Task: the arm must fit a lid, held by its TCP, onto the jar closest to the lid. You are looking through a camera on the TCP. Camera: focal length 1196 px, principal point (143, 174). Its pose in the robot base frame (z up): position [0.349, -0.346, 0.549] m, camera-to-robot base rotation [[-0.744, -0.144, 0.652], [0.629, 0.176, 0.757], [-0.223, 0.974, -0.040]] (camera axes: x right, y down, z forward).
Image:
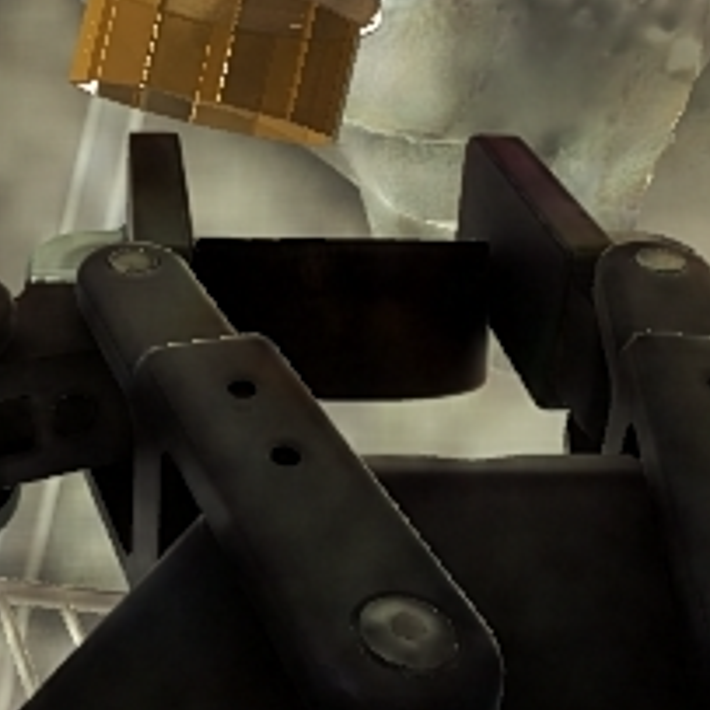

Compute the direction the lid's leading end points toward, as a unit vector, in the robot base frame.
[0.17, -0.13, -0.98]

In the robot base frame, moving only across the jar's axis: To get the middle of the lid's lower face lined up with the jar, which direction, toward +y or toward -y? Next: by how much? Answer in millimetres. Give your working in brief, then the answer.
Move to the right ≈ -20.3 mm, along [-0.82, 0.58, 0.00]
Move further from the camera ≈ -1.0 mm, along [0.58, 0.82, 0.00]
y: -20.3 × 0.58 + -1.0 × 0.82 = -12.6 mm
Answer: 12.6 mm -y

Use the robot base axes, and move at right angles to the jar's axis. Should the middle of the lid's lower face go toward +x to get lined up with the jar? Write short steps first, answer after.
Move to the right ≈ -20.3 mm, along [-0.82, 0.58, 0.00]
Move further from the camera ≈ -1.0 mm, along [0.58, 0.82, 0.00]
x: -20.3 × -0.82 + -1.0 × 0.58 = 16.1 mm
Answer: yes

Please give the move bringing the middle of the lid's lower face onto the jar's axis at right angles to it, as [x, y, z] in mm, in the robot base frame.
[16.1, -12.5, 0.0]

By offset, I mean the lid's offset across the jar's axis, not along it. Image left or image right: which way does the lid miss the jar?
Image right

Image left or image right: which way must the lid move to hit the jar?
Image left

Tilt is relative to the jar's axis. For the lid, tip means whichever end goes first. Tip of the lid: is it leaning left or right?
Left.

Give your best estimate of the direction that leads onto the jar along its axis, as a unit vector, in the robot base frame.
[0.00, 0.00, -1.00]
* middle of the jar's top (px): (203, 114)
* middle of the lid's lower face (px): (324, 239)
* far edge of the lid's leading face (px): (315, 238)
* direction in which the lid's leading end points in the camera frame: [0.01, -1.00, 0.05]
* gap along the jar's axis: 13.3 mm
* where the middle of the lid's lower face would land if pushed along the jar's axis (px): (345, 146)
